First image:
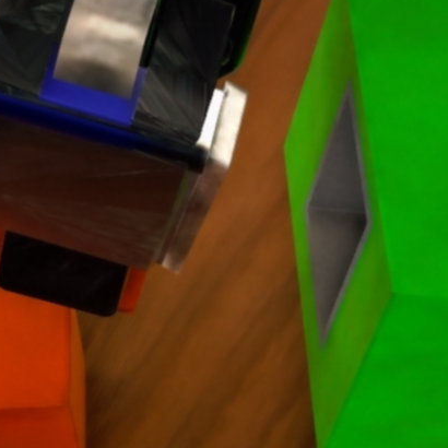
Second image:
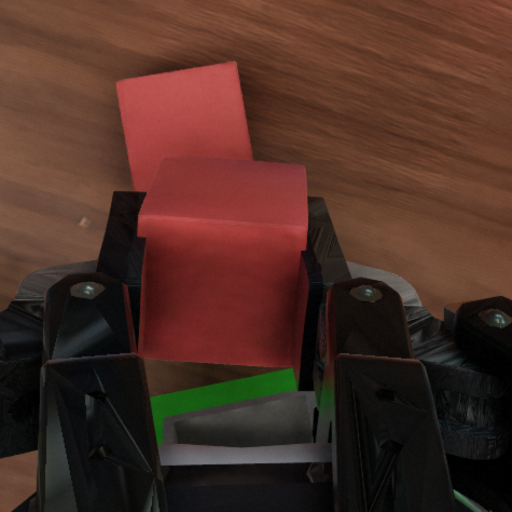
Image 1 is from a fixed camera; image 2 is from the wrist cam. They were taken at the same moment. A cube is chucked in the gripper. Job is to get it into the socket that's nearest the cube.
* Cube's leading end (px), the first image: (164, 206)
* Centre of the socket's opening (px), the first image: (335, 215)
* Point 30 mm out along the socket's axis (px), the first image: (170, 201)
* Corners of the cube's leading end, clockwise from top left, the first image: (196, 92), (161, 225), (132, 317), (166, 190)
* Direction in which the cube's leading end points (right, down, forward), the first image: [0.96, 0.27, 0.09]
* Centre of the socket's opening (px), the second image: (245, 454)
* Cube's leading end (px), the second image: (220, 320)
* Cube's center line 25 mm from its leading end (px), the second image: (227, 203)
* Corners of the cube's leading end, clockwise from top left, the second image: (157, 277), (293, 287), (293, 370), (131, 359)
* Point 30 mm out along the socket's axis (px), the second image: (220, 327)
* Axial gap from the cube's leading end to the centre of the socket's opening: 31 mm
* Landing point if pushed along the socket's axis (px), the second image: (245, 449)
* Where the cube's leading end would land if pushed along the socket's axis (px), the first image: (333, 220)
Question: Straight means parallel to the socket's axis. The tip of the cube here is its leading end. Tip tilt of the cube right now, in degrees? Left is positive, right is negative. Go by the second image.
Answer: +13°
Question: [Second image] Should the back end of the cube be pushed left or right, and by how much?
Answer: Left, 13°
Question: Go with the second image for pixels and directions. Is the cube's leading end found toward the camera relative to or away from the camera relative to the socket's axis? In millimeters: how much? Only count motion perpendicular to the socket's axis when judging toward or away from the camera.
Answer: Away, 2 mm
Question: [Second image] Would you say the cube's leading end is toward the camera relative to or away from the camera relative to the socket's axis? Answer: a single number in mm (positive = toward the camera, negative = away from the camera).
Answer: -2
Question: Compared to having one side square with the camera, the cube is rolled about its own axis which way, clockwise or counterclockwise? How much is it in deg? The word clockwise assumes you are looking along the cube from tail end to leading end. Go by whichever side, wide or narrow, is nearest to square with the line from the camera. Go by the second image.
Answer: Clockwise, 3 degrees
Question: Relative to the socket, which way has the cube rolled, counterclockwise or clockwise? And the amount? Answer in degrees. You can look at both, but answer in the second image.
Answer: Clockwise, 7 degrees
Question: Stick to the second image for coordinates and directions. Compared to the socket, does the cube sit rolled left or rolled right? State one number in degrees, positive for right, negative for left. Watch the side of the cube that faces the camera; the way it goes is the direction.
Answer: -7
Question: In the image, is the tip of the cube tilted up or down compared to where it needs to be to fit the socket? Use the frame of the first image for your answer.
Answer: down
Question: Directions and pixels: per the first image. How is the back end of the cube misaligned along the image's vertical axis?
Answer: Tilted up
